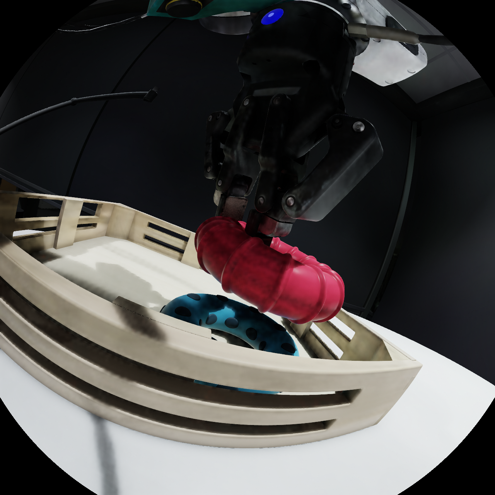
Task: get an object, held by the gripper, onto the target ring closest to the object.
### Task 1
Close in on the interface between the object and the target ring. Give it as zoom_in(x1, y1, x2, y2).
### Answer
zoom_in(110, 130, 350, 370)
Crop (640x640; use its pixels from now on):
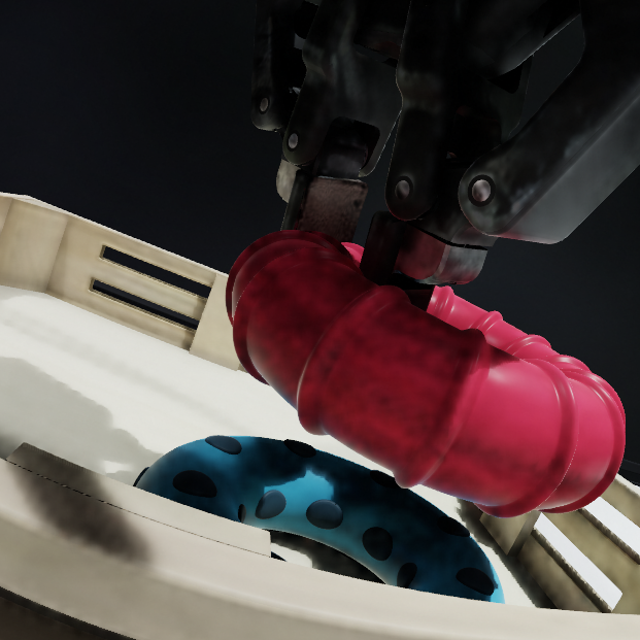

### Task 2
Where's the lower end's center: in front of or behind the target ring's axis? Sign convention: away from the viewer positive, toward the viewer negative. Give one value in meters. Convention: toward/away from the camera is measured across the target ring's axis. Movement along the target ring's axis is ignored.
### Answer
0.004

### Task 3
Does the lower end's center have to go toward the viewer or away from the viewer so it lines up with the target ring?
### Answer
Toward

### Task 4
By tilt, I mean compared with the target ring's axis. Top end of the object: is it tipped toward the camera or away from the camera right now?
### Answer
toward

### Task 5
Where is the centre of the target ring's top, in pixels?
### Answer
[343, 508]

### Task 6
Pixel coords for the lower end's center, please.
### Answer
[403, 412]

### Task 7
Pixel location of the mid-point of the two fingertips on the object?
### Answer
[327, 326]

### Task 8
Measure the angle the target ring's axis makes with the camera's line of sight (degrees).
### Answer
66

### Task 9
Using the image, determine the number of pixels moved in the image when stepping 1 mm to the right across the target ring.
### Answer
4.2

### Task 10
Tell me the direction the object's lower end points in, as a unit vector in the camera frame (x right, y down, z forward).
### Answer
[-0.43, 0.89, 0.17]

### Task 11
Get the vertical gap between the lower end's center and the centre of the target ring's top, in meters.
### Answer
0.027

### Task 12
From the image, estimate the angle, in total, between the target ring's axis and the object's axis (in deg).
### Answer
7
